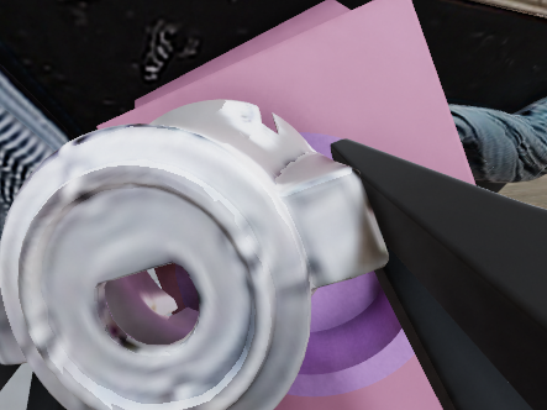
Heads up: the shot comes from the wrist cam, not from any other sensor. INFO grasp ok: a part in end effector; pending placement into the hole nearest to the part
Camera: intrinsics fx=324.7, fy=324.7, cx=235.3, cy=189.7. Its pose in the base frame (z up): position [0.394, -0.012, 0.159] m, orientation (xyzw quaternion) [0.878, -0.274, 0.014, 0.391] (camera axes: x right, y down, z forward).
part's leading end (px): x=222, y=214
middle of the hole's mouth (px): x=300, y=270
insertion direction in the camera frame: [0.16, -0.11, 0.98]
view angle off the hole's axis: 19.9 degrees
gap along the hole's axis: 8.2 mm
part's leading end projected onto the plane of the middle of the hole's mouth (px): x=227, y=210
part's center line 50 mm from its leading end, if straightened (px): x=152, y=279
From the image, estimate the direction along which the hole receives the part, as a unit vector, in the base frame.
[0.00, -0.70, -0.72]
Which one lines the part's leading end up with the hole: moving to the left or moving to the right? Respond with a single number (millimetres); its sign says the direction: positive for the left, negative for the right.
-26.9
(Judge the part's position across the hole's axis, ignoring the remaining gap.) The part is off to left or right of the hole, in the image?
Left
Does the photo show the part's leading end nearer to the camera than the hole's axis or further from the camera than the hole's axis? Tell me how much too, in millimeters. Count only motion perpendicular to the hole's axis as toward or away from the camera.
nearer, 12.0 mm
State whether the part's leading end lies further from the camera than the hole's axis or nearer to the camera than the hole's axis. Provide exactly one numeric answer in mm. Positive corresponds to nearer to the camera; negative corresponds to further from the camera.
12.0
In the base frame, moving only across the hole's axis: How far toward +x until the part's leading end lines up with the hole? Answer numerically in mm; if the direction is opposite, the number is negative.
10.4
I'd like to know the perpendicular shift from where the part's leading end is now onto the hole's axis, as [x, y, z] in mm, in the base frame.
[10.4, -19.7, 19.2]
